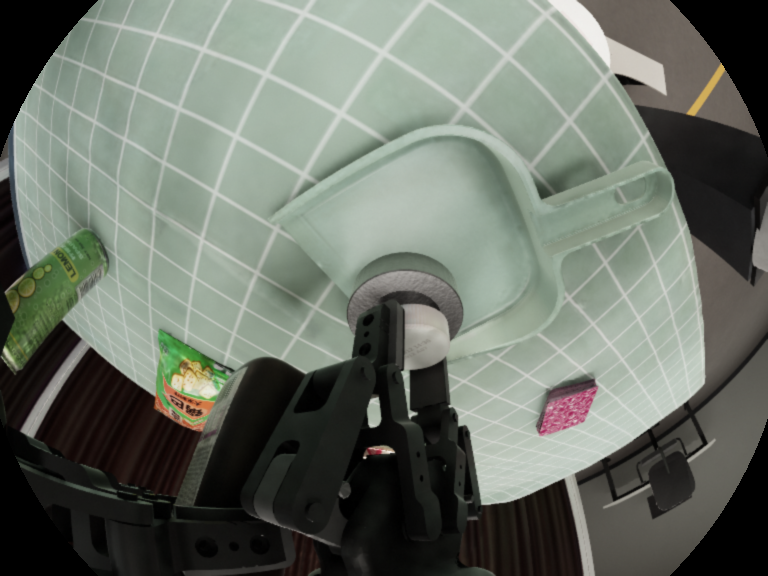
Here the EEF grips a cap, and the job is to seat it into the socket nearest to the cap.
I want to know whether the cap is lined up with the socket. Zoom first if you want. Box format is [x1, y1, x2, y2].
[330, 250, 490, 410]
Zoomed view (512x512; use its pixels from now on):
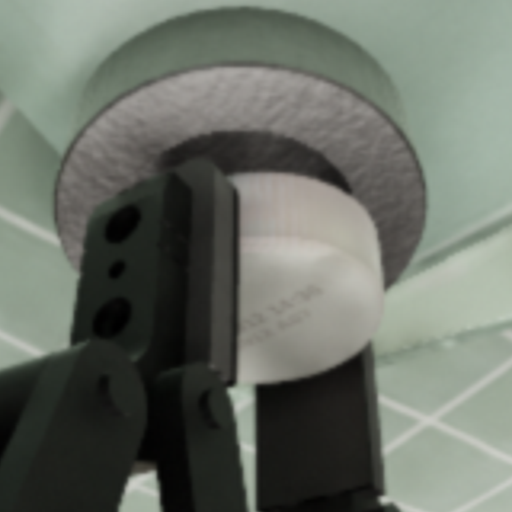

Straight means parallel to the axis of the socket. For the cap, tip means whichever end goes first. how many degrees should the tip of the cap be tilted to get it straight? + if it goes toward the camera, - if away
-8.5°

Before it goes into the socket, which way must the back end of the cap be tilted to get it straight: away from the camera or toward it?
The back end must be tilted 8.5° toward the camera.
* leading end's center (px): (260, 250)
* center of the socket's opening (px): (240, 225)
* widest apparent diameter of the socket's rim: 233 px
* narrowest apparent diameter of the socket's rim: 174 px
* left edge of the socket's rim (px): (124, 226)
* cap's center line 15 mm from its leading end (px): (262, 321)
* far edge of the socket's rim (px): (242, 305)
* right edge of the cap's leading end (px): (377, 247)
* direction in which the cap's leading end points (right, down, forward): [0.04, -0.69, 0.72]
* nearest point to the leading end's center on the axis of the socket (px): (240, 252)
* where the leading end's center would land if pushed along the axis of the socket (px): (259, 223)
